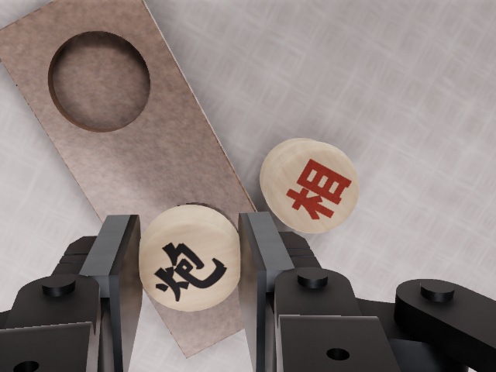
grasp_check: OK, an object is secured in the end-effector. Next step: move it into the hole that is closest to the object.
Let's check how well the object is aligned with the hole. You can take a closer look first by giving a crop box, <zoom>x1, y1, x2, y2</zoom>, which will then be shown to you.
<zoom>50, 60, 320, 330</zoom>
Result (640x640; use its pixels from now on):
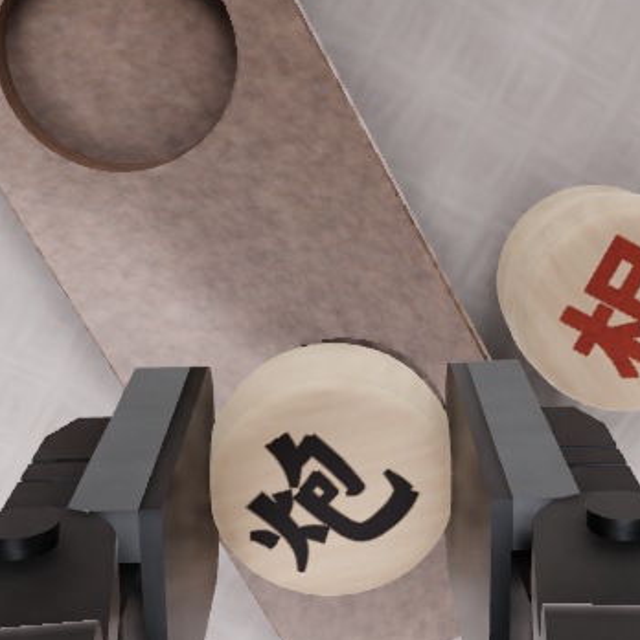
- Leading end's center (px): [332, 443]
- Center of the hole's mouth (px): [342, 442]
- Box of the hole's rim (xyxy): [232, 337, 451, 543]
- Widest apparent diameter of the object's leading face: 233 px
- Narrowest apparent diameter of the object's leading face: 204 px
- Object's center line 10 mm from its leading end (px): [333, 492]
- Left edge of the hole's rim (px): [232, 449]
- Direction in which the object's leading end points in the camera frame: [-0.09, -0.38, 0.92]
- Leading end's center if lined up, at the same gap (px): [348, 535]
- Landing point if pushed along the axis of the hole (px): [329, 363]
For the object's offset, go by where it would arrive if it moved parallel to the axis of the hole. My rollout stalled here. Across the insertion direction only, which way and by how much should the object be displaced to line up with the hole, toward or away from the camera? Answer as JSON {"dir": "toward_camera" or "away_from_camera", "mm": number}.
{"dir": "away_from_camera", "mm": 10}
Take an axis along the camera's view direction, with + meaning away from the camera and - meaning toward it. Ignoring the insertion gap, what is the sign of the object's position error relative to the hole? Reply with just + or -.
-
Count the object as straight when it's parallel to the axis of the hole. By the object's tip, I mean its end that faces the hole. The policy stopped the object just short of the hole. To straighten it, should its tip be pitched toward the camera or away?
Its tip should be pitched away from the camera.
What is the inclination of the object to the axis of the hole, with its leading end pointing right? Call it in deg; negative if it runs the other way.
1.0
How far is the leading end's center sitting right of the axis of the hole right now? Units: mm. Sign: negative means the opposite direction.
-1
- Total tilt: 8.1°
